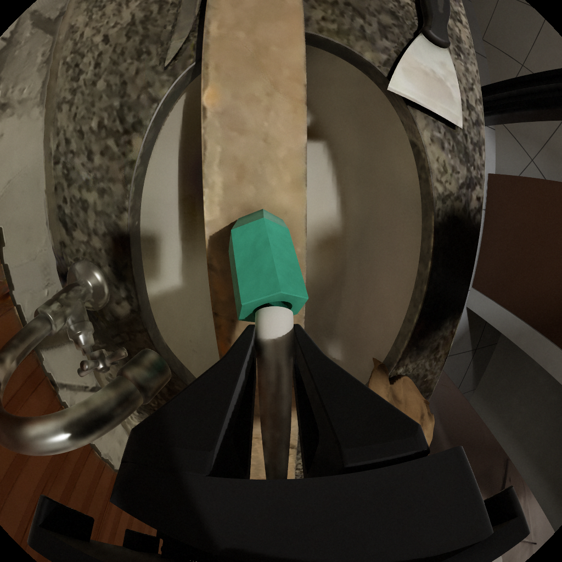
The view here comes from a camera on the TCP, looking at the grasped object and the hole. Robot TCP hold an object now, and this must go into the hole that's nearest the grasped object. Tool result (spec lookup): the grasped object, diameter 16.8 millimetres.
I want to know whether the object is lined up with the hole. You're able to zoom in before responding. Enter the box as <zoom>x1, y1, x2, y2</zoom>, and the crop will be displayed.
<zoom>170, 220, 390, 440</zoom>
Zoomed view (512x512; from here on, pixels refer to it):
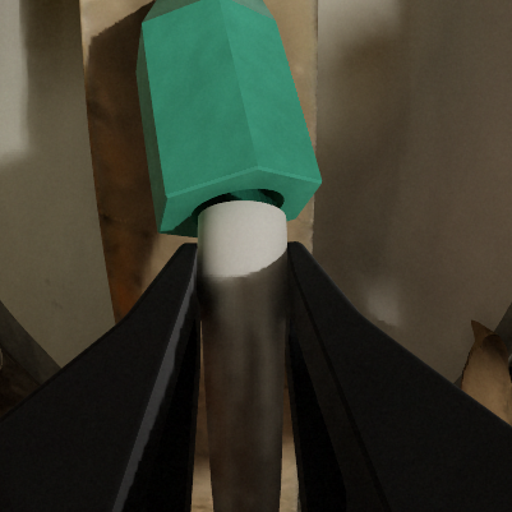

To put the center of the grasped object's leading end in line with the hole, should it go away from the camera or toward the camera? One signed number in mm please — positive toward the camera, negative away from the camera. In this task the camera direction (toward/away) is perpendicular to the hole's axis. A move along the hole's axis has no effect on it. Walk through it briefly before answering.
Leading end at x=242, y=220, hole at x=237, y=209
Gap along the axis ≈ 3.1 mm
Pushed straight in, it lands at x=238, y=205
Its miss has a component of 4.2 px toward the camera
Scale that way ≈ 1.9 px/mm
Offset = 4.2 / 1.9 = 2.2 mm
Answer: -2.2

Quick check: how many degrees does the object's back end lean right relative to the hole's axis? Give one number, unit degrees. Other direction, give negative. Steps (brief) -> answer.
Leading end at x=242, y=220
50 mm back along its center line: x=246, y=490
If it were straight, that would be at x=300, y=482
The difference has a component of 54.0 px left
At about 5.96 px/mm, that's 54.0 / 5.96 = 9.1 mm
Its back end leans asin(9.1 / 50) = 10° that way, so its leading end points right
Answer: -10

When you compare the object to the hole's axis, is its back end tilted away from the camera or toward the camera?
Toward

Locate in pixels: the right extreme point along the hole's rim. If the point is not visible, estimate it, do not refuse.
x=284, y=199

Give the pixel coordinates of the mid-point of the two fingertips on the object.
x=241, y=266

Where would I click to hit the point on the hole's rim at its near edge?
x=233, y=191

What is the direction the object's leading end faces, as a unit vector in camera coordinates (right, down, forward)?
[-0.02, -0.85, 0.53]

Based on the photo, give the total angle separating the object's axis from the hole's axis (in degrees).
11 deg
